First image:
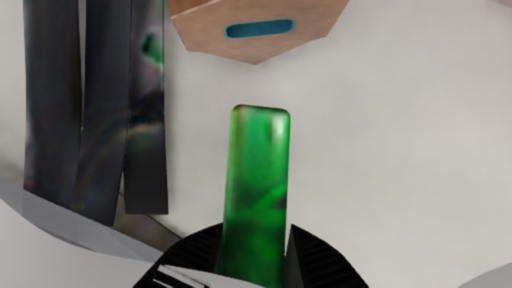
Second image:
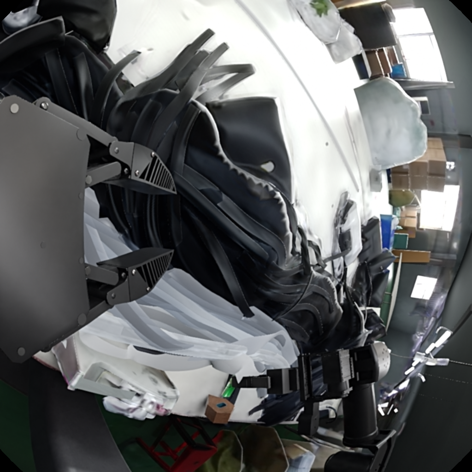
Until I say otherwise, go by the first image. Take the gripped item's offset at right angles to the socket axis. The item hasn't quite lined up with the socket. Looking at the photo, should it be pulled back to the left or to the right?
It should be pulled back to the right.
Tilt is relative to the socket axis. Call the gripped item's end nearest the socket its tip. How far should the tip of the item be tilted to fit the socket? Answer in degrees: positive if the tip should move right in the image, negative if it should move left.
-11°
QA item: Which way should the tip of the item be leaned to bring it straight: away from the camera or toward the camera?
The tip should be leaned 6° toward the camera.
